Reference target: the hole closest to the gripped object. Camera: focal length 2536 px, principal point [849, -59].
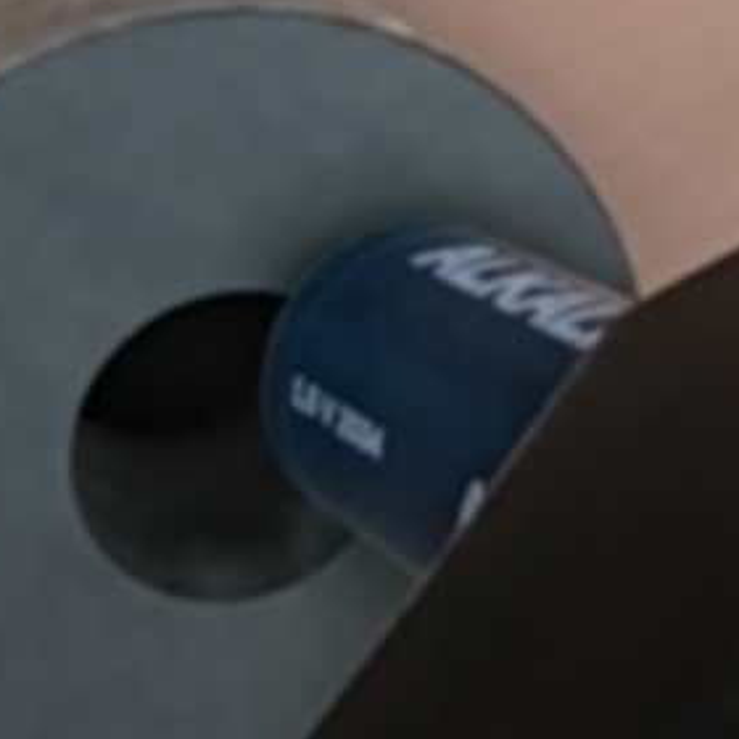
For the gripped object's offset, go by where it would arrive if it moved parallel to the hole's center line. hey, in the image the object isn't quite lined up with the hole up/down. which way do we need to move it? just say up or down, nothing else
down
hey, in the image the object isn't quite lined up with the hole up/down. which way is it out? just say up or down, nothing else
up
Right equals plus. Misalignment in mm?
7.2 mm
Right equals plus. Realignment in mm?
-7.2 mm
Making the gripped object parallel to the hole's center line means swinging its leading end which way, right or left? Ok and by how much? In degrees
12.4° right
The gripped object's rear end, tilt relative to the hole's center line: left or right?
right
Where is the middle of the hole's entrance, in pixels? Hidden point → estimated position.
[236, 447]
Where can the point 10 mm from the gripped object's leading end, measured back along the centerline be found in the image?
[501, 425]
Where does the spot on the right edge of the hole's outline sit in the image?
[395, 428]
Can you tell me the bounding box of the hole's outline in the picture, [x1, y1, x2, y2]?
[69, 290, 394, 603]
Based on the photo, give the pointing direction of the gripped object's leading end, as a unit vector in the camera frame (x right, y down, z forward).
[-0.57, -0.11, 0.82]
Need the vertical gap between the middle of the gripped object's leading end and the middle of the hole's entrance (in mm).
3.5
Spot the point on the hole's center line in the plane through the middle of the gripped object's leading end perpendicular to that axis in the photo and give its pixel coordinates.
[248, 469]
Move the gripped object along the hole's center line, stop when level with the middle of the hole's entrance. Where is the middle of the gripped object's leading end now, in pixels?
[386, 348]
